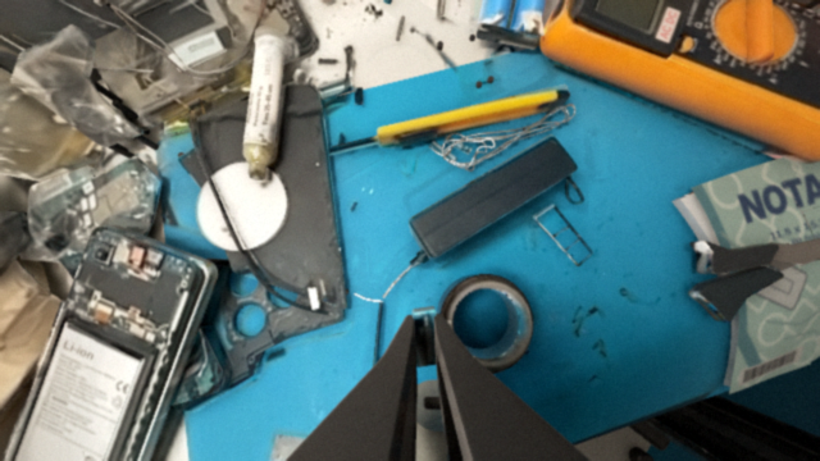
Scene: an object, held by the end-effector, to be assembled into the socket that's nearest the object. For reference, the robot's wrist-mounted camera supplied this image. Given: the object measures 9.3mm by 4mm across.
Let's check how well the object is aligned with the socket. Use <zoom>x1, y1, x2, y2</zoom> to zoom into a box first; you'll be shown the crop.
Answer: <zoom>340, 260, 510, 430</zoom>
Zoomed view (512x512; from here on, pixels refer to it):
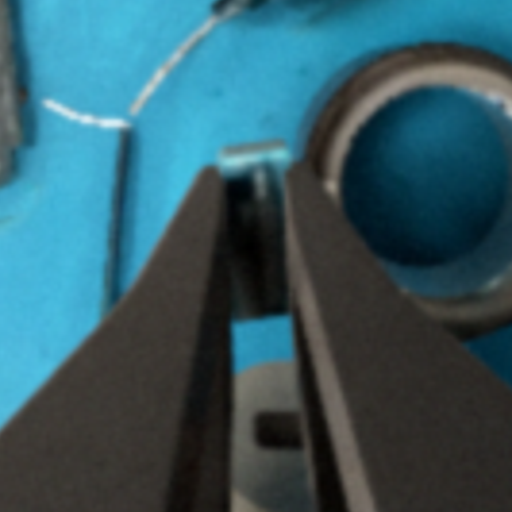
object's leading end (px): [262, 309]
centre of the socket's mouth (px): [295, 429]
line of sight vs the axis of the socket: 45°
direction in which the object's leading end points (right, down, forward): [0.06, 0.91, 0.41]
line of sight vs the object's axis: 39°
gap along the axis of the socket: 13 mm
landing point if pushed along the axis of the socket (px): [260, 388]
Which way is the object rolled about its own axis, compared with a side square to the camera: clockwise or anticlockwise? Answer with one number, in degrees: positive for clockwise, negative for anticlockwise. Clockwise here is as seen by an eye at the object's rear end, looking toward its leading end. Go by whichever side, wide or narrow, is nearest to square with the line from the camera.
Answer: -7
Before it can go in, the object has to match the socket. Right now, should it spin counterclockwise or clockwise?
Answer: clockwise
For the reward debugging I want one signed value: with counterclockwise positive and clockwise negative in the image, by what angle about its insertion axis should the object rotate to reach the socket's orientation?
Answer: -7°
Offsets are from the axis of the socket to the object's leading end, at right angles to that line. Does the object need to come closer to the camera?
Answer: Yes.
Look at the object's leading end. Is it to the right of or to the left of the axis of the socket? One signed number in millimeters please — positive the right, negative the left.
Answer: -5
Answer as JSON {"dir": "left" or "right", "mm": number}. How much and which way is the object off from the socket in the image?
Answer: {"dir": "left", "mm": 5}
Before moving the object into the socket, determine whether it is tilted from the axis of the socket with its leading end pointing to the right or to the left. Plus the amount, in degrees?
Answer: right, 3°
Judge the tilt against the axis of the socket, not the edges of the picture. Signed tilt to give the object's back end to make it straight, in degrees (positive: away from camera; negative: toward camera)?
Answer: +12°
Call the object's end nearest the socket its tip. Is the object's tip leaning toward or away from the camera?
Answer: It's leaning away from the camera.
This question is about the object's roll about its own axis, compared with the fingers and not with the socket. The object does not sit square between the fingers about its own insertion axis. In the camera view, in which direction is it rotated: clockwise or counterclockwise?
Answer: Counterclockwise
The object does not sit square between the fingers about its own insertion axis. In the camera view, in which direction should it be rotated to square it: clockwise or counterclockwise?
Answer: Clockwise
